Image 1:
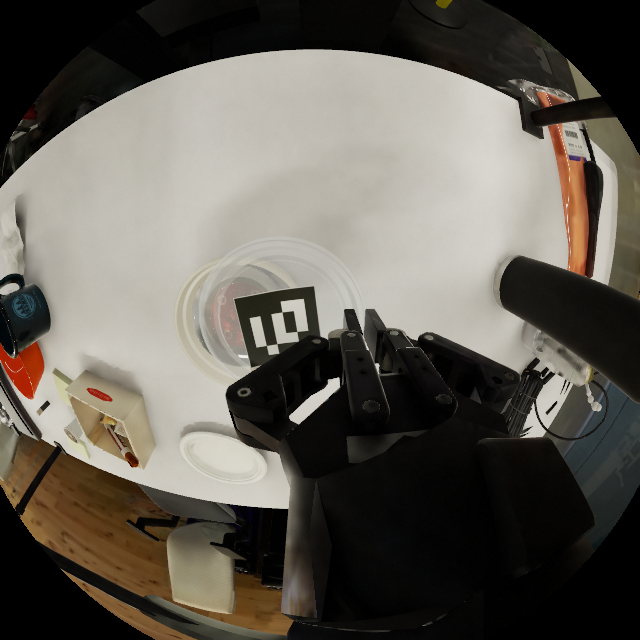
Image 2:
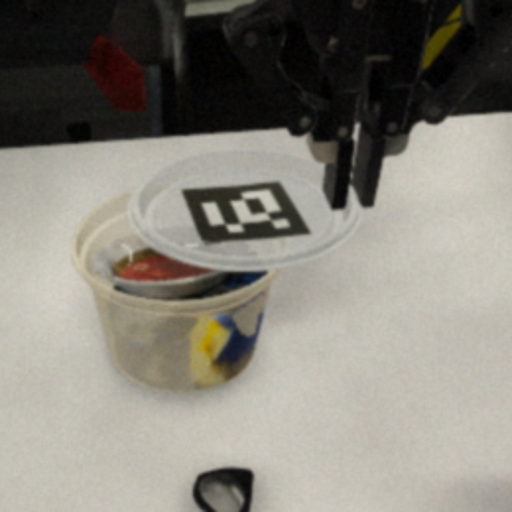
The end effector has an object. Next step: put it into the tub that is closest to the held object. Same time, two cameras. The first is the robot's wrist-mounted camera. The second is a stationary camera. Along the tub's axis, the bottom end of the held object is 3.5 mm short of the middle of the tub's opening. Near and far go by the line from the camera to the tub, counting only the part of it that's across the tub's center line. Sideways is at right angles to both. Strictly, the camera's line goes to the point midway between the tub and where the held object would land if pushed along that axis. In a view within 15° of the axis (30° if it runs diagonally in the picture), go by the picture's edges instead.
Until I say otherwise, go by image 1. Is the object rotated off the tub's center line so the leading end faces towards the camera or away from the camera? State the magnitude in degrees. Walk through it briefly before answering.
If it were straight, the object would be seen about 24° from end-on
It's seen about 24° from end-on
Its back end leans 24 - 24 = 0°
=> 0°
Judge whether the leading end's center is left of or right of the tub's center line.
right
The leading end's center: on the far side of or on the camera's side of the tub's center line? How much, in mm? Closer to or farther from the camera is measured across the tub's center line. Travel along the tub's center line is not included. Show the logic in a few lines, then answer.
Image 1: leading end at x=281, y=321, tub at x=238, y=332
Image 2: leading end at x=242, y=216, tub at x=179, y=236
Let g be the gap along the axis, d the offset away from image 1's camera, and s the offset to the right in image 1
s ≈ 25.5 mm
In image 1 it looks -21.8 mm out along the axis: 0.51 g + 0.85 d - 0.11 s = -21.8
In image 2 it looks 9.4 mm out along the axis: 0.85 g - 0.49 d - 0.21 s = 9.4
Solving: g = 3.3 mm, d = -24.3 mm
=> 24.3 mm to the camera's side
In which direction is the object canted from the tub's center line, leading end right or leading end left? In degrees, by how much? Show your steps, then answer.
Leading end at x=281, y=321
10 mm back along its center line: x=279, y=327
If it were straight, that would be at x=279, y=327
The difference has a component of 0.1 px left
At about 1.47 px/mm, that's 0.1 / 1.47 = 0.1 mm
Its back end leans asin(0.1 / 10) = 1° that way, so its leading end points right
=> 1° right
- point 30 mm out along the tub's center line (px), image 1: x=227, y=352
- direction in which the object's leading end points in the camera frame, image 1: [-0.04, -0.38, 0.92]
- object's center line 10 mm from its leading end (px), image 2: x=243, y=199
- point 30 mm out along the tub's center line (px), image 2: x=178, y=183
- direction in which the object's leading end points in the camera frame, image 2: [0.06, 0.72, 0.69]
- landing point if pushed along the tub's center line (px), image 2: x=241, y=222
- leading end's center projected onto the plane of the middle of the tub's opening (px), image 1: x=281, y=319
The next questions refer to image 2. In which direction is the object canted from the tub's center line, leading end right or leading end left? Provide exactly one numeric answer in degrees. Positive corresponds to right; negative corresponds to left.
0
